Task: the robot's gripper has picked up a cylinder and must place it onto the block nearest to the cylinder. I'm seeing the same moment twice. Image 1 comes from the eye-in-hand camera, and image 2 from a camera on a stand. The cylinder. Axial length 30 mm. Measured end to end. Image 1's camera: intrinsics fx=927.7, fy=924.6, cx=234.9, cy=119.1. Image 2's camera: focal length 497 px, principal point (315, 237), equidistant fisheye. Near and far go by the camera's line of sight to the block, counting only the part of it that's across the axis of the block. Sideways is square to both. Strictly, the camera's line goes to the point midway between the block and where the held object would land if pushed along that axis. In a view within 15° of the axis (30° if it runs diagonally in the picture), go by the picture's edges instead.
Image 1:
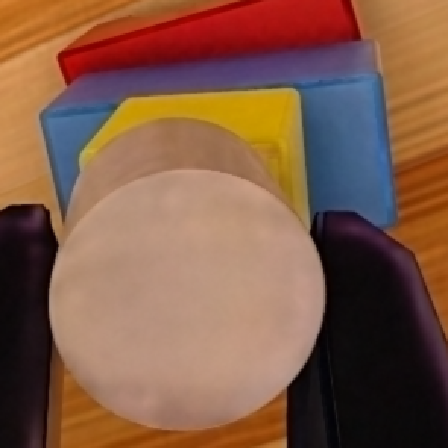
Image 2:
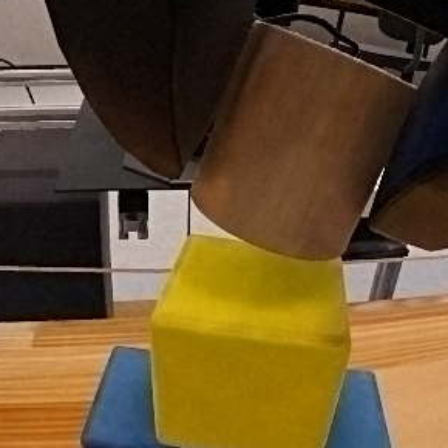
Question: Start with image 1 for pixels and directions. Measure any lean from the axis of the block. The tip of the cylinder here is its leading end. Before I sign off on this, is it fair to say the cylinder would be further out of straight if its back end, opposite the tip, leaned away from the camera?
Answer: No

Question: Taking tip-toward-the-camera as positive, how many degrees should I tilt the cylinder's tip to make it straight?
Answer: 12 degrees

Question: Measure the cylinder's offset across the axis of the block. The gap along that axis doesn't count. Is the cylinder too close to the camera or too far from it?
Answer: Too close

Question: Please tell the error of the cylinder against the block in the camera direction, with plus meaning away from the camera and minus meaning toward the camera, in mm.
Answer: -6.3 mm

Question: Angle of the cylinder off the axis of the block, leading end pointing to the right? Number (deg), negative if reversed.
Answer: -10

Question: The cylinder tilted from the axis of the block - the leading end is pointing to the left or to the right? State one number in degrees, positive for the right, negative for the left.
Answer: -10
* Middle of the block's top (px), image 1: (190, 242)
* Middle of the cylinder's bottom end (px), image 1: (175, 220)
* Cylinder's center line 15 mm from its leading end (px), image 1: (181, 256)
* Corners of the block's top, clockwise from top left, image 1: (74, 154), (287, 143), (303, 328), (102, 333)
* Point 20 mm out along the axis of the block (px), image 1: (163, 311)
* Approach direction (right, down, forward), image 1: [0.12, -0.30, 0.95]
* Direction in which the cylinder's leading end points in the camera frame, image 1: [-0.11, -0.18, 0.98]
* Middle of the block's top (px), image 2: (258, 279)
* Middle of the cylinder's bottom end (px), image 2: (268, 218)
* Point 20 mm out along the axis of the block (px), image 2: (273, 166)
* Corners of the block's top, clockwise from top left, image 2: (188, 229), (343, 250), (354, 346), (146, 317)
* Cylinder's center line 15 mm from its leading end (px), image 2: (301, 137)
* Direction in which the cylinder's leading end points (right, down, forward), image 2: [-0.39, 0.86, 0.33]
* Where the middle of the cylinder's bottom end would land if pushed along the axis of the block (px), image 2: (262, 259)
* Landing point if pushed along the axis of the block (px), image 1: (186, 197)
